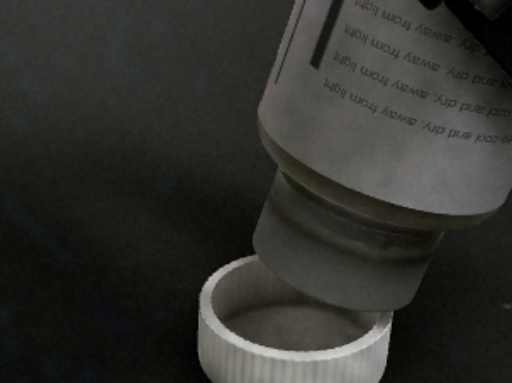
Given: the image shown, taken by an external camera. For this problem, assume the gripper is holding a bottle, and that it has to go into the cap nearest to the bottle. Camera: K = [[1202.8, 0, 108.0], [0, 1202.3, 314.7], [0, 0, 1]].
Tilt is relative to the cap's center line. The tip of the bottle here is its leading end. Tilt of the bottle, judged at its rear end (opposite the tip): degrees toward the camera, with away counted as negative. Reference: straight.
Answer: -5.0°

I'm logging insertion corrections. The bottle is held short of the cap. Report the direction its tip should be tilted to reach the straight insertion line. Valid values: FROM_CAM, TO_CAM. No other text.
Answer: FROM_CAM

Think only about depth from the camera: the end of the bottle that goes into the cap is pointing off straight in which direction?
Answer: Toward the camera

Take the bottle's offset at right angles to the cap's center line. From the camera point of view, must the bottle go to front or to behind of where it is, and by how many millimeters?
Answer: To front, 4.0 mm

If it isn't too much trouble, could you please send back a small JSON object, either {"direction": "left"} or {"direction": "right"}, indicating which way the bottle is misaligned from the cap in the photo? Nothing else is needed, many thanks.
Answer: {"direction": "right"}

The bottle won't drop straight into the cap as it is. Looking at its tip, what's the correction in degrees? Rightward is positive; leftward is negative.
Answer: +15.3°
